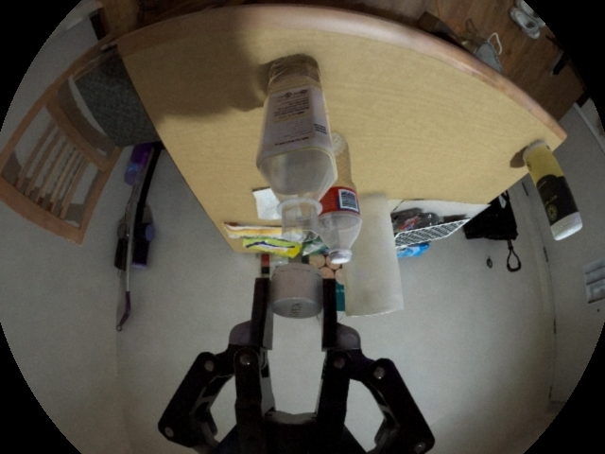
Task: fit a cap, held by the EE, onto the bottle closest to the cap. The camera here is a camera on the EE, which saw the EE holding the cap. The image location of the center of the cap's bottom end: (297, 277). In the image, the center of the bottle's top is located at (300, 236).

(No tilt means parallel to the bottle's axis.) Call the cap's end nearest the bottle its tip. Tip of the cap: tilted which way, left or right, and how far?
4° to the right
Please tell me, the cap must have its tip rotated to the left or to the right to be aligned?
To the left.
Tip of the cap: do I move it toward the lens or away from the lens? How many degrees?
Toward the lens, 20°
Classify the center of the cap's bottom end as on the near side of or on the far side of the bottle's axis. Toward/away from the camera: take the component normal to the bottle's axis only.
Near side
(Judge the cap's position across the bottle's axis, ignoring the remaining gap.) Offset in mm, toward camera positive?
10.3 mm
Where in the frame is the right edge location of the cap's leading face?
(324, 277)
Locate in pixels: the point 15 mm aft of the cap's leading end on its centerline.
(296, 300)
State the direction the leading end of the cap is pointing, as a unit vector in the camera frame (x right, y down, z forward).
[0.04, -0.73, 0.68]
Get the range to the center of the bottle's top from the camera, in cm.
14.8 cm
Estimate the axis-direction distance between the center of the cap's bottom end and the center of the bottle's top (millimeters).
29.6
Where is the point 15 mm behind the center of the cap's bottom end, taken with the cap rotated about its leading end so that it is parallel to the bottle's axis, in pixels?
(298, 302)
